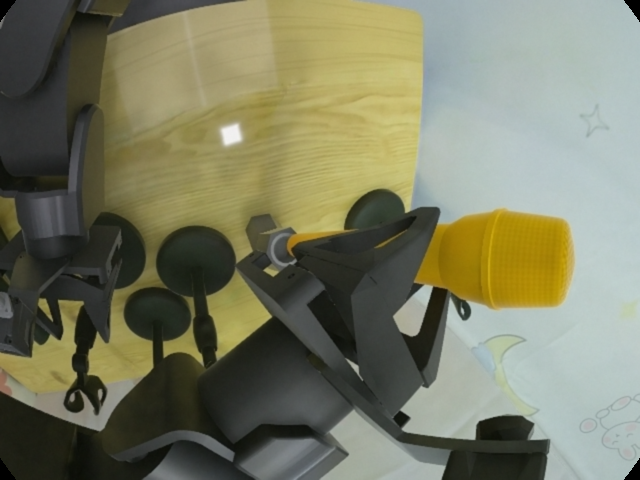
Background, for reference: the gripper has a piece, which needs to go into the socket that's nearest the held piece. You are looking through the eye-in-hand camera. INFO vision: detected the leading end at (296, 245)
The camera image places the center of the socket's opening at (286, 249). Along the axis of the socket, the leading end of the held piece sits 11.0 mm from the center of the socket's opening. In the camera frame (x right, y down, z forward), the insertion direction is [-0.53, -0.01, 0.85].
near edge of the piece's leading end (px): (286, 244)
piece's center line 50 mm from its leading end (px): (323, 247)
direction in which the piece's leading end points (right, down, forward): [-0.53, -0.02, 0.85]
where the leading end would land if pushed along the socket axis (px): (292, 245)
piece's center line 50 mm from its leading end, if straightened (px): (322, 247)
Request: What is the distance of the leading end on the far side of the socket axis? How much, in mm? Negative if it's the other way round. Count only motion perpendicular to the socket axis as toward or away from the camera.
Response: 6
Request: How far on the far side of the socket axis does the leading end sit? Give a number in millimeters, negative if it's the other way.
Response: 6
